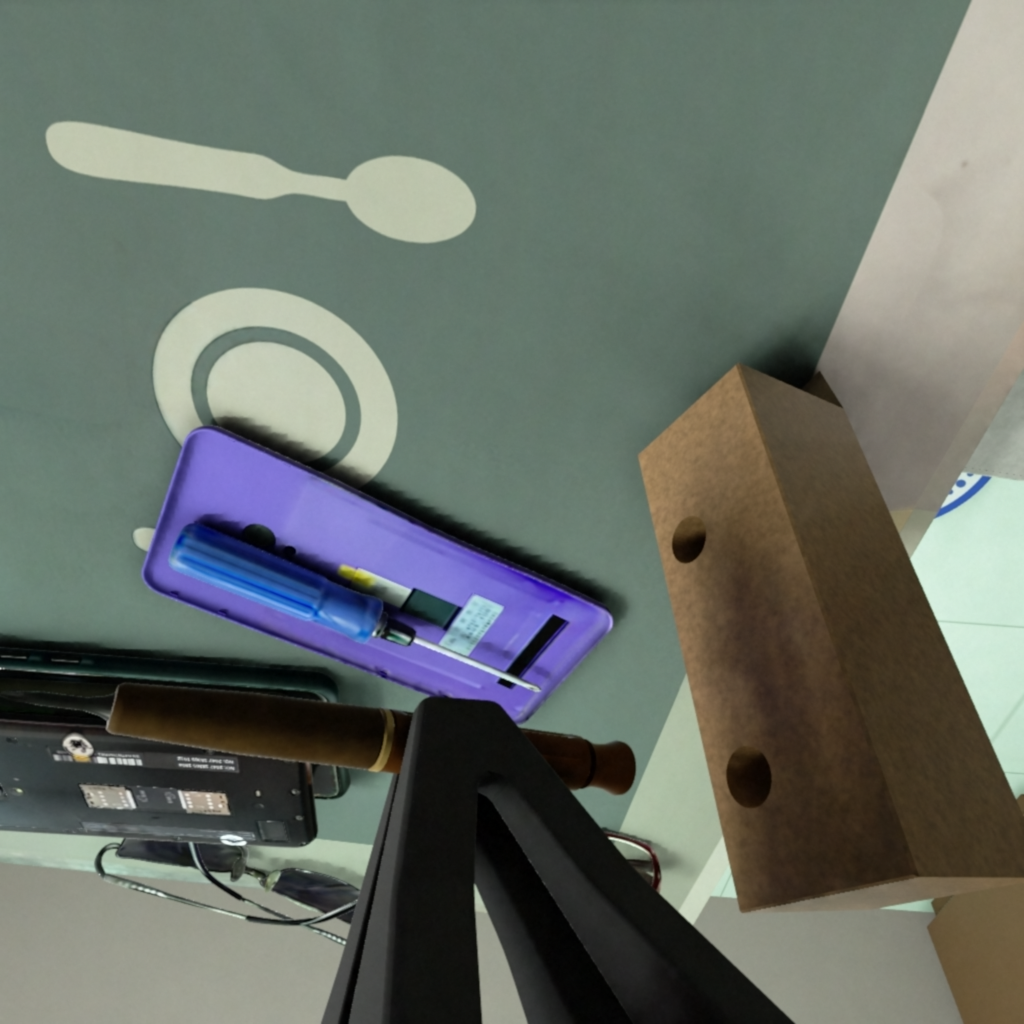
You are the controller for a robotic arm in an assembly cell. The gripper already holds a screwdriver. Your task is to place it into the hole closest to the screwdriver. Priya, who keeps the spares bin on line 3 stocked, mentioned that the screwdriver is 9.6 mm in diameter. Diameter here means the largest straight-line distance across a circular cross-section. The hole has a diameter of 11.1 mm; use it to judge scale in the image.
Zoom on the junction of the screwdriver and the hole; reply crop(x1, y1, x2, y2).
crop(520, 570, 840, 890)
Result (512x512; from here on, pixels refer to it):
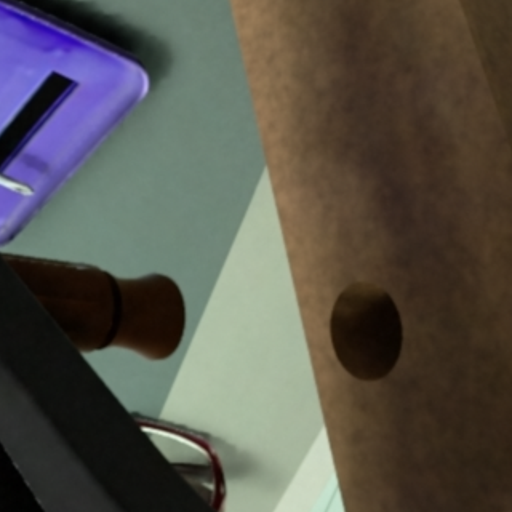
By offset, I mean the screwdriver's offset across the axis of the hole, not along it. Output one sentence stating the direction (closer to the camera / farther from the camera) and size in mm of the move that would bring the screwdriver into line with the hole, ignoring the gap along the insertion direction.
Move it 9 mm closer to the camera.
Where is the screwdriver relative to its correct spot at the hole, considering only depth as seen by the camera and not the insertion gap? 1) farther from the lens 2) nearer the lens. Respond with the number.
1
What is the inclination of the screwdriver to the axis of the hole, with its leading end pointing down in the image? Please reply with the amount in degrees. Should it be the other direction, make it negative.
1.4
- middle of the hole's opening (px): (365, 330)
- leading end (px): (162, 317)
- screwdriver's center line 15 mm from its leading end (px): (54, 304)
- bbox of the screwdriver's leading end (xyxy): [136, 274, 189, 361]
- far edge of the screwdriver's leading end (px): (136, 315)
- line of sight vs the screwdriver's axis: 51.4°
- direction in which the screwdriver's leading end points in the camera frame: [0.86, 0.25, 0.45]
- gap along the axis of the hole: 2.3 cm
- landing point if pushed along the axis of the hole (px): (306, 329)
